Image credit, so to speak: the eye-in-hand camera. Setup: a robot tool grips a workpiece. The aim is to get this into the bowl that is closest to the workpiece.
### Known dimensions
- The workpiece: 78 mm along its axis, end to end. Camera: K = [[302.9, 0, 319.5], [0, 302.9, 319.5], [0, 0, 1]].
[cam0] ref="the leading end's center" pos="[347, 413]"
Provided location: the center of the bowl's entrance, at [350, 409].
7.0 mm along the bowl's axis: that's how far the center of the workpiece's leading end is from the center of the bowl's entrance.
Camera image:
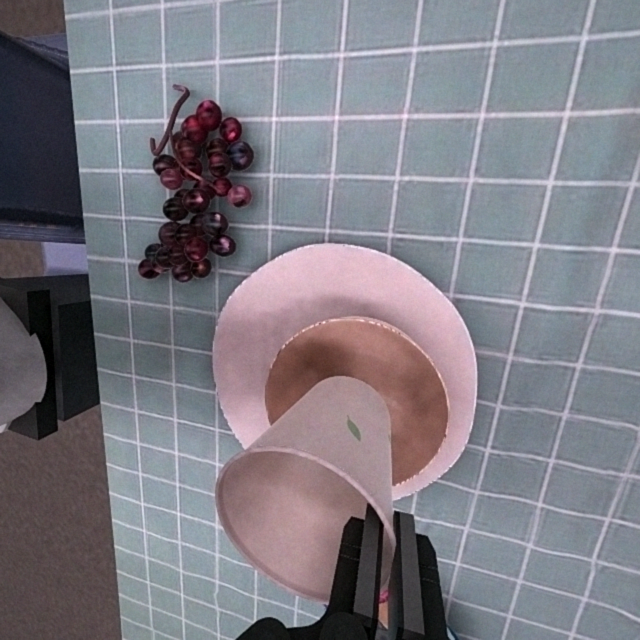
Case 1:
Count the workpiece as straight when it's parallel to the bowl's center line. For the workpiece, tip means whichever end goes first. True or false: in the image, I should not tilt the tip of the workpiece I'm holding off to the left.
False
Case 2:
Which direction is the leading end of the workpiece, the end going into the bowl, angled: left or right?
right
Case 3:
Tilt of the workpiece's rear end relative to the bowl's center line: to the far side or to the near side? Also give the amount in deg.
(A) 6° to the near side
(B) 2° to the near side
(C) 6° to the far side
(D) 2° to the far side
C
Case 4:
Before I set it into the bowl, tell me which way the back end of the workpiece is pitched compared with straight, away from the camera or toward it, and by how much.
Away from the camera by 6°
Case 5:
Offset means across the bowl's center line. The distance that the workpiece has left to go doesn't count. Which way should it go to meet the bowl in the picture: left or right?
Right
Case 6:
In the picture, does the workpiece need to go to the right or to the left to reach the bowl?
It needs to go to the right.
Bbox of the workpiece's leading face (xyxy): [308, 375, 390, 449]
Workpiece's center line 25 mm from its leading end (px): [335, 439]
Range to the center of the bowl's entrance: 19.9 cm
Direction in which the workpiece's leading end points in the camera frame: [0.32, -0.29, 0.90]
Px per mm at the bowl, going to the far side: 1.4
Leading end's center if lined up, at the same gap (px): [348, 414]
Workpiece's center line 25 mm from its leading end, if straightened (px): [339, 436]
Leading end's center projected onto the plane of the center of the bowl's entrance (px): [349, 407]
